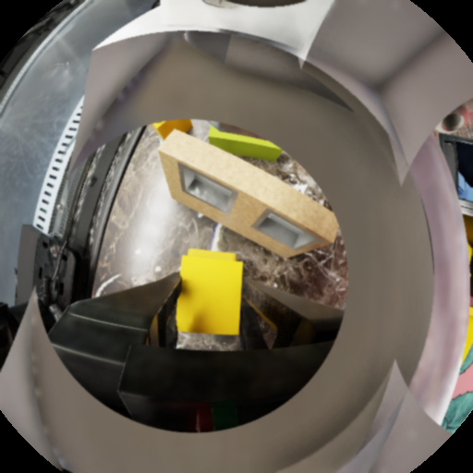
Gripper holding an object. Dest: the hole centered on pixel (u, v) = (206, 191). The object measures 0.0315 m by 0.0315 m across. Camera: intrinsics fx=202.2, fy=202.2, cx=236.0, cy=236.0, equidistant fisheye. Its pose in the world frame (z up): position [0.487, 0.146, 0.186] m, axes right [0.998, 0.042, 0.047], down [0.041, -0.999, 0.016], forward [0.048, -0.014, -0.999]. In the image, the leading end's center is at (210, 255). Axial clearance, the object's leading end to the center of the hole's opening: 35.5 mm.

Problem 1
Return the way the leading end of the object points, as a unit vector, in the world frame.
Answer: [0.03, 0.94, -0.33]
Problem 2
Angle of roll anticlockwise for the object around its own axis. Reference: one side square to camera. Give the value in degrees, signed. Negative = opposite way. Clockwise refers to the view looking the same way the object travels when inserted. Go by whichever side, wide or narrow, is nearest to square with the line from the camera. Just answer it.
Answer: -5
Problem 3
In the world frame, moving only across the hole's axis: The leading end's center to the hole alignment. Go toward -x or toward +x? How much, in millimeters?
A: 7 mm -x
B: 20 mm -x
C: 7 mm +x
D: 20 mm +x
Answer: B
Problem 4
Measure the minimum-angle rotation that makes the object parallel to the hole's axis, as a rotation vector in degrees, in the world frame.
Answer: [2, -7, -21]
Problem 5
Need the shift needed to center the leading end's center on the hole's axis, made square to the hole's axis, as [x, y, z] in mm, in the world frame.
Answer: [-20.5, 9.5, -0.9]
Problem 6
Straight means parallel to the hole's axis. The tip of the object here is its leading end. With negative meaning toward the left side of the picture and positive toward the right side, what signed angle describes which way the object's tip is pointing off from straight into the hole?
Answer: -21°
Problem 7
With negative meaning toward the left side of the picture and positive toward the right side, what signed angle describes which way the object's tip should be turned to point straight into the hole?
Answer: +21°
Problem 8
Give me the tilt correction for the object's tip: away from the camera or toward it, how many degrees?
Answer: Toward the camera, 8°
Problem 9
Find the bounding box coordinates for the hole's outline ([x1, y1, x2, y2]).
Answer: [183, 167, 232, 211]
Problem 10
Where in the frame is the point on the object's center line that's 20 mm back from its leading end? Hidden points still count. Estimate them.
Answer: (207, 289)
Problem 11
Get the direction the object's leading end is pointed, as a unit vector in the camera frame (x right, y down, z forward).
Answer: [0.06, -0.95, 0.32]
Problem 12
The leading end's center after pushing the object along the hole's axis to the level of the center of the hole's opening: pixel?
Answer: (237, 206)
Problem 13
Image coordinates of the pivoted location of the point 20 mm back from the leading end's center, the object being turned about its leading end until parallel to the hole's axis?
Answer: (195, 286)
